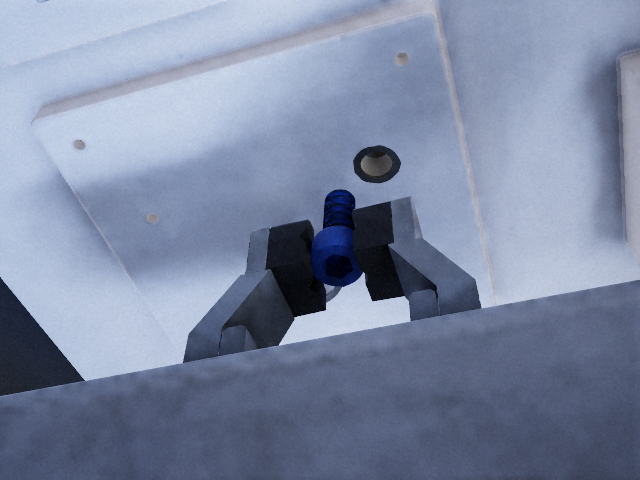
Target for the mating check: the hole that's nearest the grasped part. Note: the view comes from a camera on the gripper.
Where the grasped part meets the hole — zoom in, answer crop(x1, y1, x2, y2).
crop(220, 60, 430, 270)
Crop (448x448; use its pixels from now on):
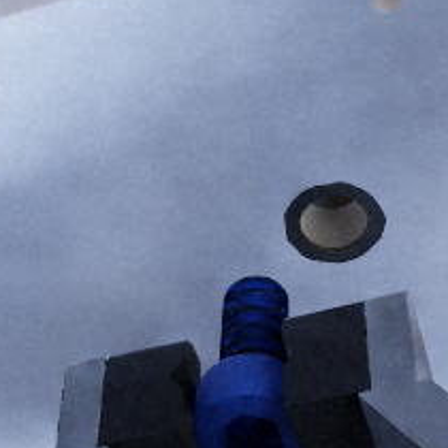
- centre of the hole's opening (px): [334, 224]
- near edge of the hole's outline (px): [333, 195]
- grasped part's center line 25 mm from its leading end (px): [246, 424]
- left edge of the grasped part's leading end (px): [222, 301]
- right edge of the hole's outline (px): [368, 223]
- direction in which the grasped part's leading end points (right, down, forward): [0.07, -0.60, 0.80]
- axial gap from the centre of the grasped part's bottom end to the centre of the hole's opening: 11.6 mm

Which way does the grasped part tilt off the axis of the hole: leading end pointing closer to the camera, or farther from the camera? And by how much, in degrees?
farther, 4°

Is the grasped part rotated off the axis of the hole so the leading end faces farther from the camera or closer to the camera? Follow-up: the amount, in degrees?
farther, 4°

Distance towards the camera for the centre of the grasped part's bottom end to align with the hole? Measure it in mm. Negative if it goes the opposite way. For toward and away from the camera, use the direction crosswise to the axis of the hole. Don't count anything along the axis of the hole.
3.3

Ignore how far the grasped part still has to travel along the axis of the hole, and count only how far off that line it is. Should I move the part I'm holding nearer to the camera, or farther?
I should move it nearer.

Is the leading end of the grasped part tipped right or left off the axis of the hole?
right

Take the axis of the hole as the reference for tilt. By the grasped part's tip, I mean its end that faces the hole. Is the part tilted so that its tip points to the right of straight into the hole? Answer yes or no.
yes
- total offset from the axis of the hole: 10.7 mm
